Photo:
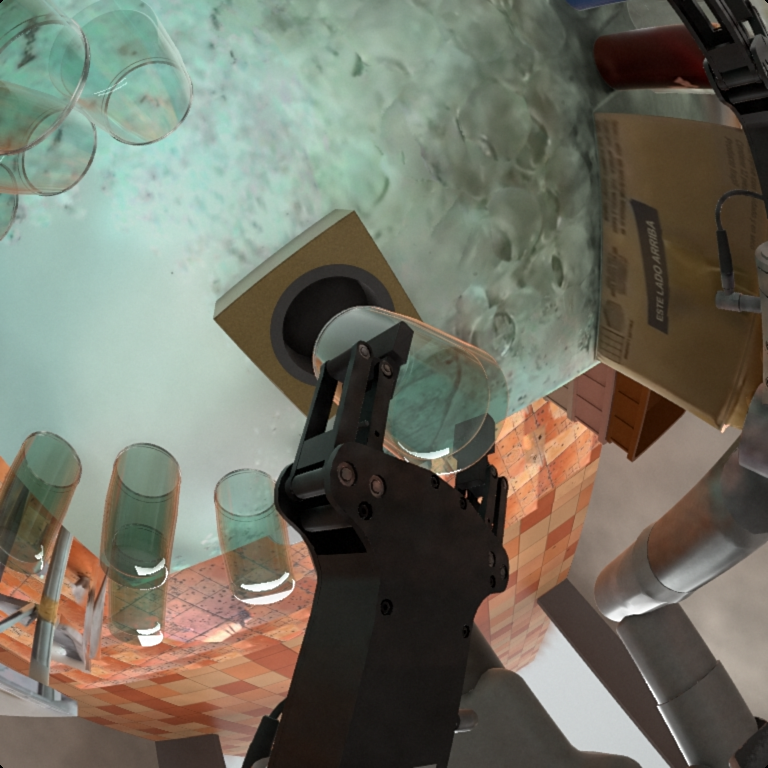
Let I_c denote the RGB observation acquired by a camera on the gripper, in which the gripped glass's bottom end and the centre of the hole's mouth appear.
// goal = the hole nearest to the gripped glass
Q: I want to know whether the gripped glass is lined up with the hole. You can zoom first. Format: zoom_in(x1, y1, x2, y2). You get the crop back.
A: zoom_in(200, 220, 540, 560)
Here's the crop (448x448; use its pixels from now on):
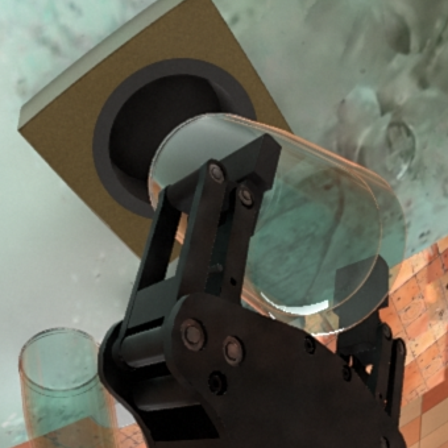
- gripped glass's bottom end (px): (214, 180)
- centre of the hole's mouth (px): (178, 143)
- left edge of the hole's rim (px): (108, 154)
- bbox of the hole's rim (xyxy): [108, 74, 243, 207]
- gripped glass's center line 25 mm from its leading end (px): (232, 191)
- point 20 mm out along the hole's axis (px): (189, 156)
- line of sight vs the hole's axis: 24°
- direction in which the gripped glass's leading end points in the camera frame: [-0.37, -0.26, 0.89]
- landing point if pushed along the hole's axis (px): (199, 163)
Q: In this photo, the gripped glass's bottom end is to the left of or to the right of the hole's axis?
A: right
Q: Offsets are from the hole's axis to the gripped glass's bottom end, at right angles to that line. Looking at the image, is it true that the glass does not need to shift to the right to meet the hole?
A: Yes
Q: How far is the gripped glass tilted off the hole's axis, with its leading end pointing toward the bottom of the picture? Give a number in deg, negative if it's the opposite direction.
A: 11
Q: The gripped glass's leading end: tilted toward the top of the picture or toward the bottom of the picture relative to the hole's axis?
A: down
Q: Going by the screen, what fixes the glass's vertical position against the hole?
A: Bring it higher
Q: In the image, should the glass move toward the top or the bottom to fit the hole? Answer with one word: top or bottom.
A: top
